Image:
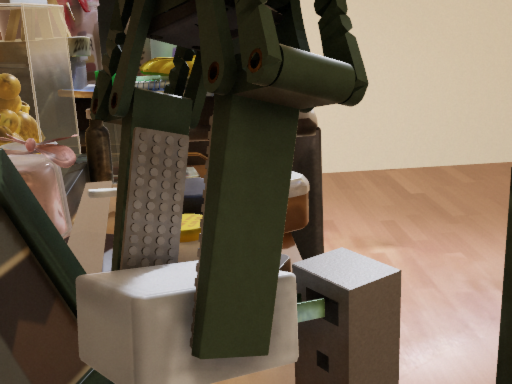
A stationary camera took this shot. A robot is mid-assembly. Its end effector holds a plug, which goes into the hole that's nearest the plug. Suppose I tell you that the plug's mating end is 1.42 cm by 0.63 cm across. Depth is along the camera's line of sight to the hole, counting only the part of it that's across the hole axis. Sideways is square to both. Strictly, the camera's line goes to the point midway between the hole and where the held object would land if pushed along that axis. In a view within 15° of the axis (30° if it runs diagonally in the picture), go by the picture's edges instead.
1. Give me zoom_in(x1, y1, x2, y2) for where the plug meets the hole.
zoom_in(250, 250, 350, 350)
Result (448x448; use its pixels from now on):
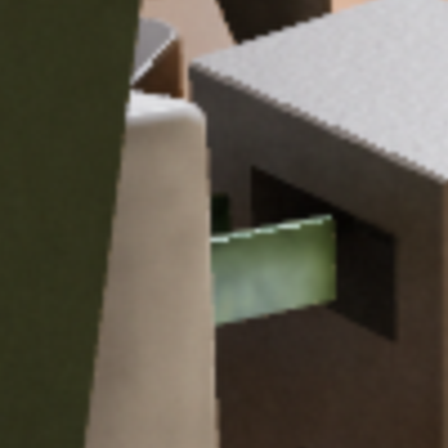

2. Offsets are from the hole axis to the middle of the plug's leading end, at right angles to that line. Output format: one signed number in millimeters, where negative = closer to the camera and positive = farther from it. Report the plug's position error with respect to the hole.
-0.9

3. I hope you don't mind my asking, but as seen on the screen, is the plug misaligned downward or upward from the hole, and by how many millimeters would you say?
Upward, 1.8 mm

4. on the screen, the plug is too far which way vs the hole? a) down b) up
b

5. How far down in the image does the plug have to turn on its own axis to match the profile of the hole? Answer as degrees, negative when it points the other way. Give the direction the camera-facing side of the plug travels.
12

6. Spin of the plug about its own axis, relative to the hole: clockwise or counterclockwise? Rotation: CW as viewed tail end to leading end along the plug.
Counterclockwise

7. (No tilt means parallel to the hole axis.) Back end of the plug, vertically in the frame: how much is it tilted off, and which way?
8°, up

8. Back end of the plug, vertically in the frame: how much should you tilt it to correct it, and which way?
8°, down

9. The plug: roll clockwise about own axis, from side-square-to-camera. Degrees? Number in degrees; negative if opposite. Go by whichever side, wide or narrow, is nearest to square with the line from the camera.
15
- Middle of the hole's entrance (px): [321, 252]
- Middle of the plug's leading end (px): [278, 244]
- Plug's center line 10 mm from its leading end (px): [175, 264]
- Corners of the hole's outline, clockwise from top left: [250, 164], [396, 236], [396, 345], [252, 267]
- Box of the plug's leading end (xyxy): [220, 191, 338, 300]
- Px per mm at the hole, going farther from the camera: 7.5
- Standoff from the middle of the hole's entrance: 4.3 mm
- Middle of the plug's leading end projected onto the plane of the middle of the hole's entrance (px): [319, 228]
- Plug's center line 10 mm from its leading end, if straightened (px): [177, 283]
